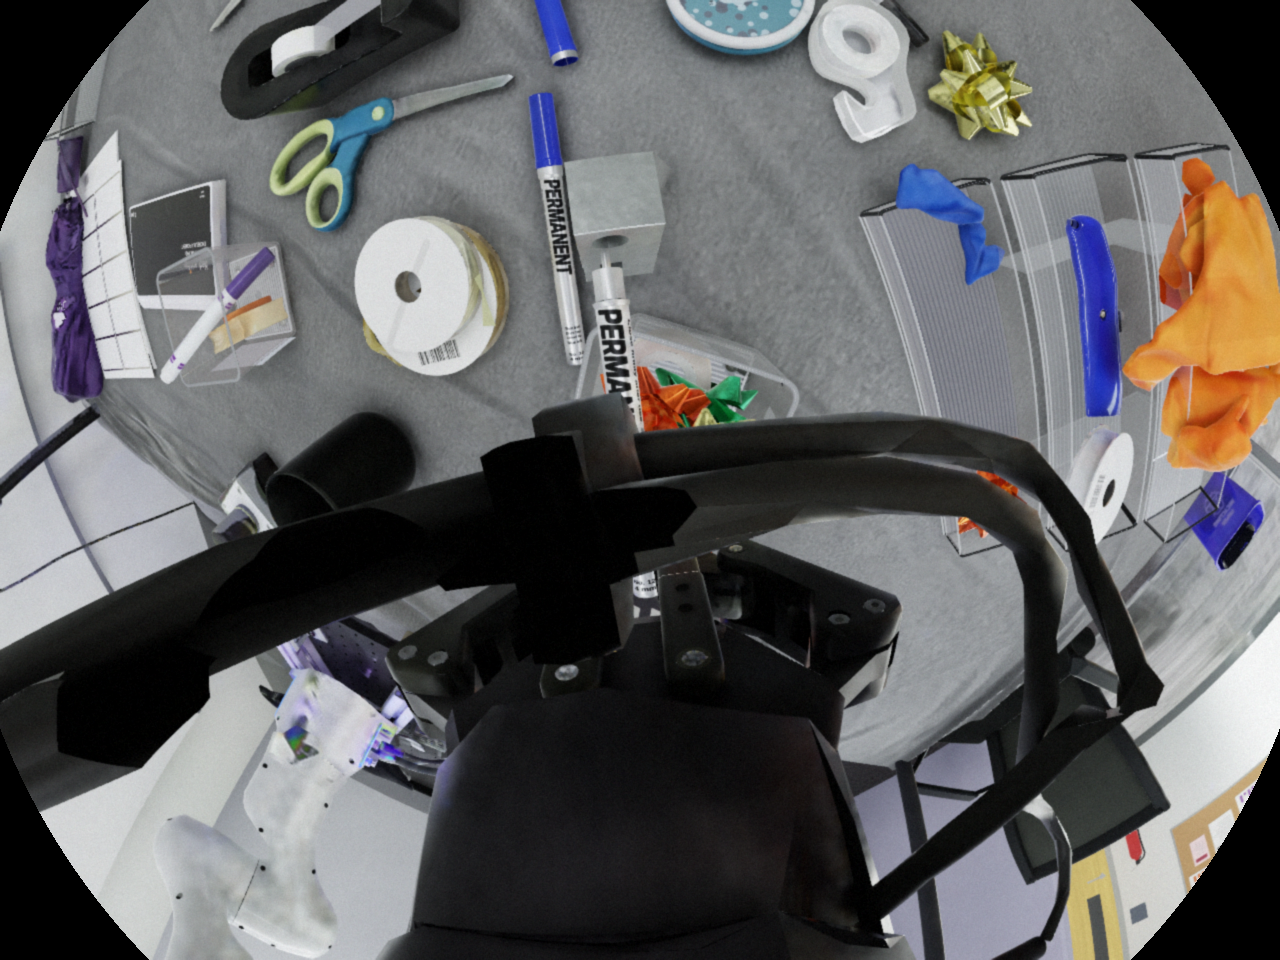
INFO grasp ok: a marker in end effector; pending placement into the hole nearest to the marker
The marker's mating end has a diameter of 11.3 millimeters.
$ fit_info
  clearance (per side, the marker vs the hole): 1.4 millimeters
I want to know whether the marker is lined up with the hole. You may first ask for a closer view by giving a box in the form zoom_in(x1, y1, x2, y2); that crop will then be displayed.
zoom_in(540, 230, 680, 370)
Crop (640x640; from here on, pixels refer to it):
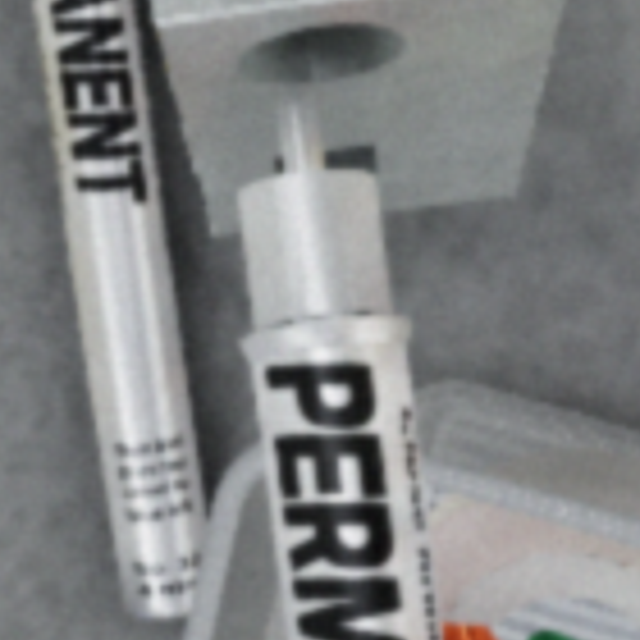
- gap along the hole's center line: 2.9 mm

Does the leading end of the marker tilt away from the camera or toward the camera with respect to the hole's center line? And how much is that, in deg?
toward, 3.7°
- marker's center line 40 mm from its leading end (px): [353, 558]

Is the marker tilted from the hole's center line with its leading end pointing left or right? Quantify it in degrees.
right, 1.1°
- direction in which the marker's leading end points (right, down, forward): [-0.12, -0.97, -0.23]
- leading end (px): [294, 90]
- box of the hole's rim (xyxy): [235, 23, 406, 84]
